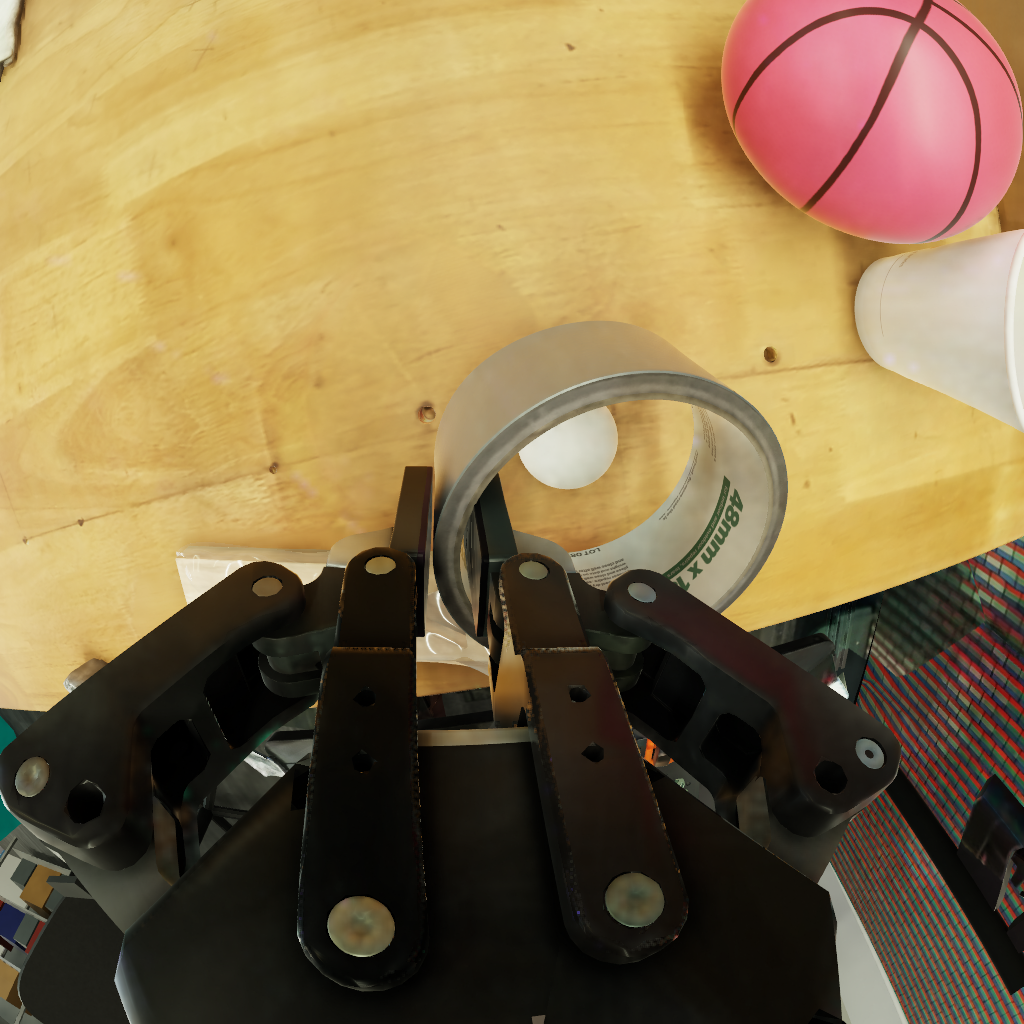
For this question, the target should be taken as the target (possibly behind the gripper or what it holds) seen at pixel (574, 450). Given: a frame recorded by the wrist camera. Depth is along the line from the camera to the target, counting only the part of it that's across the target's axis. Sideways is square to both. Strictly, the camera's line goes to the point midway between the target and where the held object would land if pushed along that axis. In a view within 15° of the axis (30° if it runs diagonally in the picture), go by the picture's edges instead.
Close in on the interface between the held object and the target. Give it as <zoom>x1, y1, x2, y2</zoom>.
<zoom>390, 240, 790, 640</zoom>
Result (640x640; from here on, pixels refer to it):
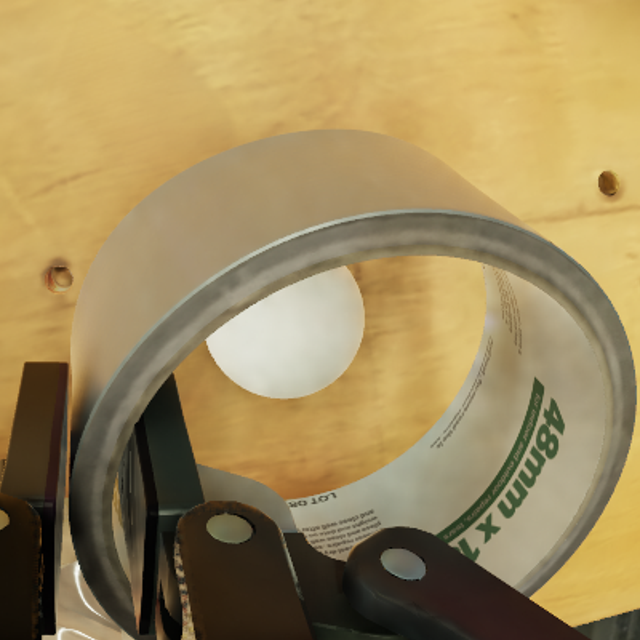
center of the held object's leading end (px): (304, 350)
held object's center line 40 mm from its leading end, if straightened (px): (344, 419)
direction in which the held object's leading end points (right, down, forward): [-0.14, -0.56, 0.82]

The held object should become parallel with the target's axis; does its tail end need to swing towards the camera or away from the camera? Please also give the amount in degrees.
towards, 15°

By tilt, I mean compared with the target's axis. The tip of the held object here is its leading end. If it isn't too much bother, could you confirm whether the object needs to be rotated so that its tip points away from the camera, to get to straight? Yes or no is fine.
Yes
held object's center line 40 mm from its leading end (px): (366, 470)

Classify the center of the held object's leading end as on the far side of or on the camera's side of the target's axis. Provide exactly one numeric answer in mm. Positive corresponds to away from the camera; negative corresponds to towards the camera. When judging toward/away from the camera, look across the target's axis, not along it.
-3
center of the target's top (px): (294, 337)
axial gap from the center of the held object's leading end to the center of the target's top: 21 mm
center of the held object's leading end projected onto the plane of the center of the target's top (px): (290, 325)
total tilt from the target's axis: 15°
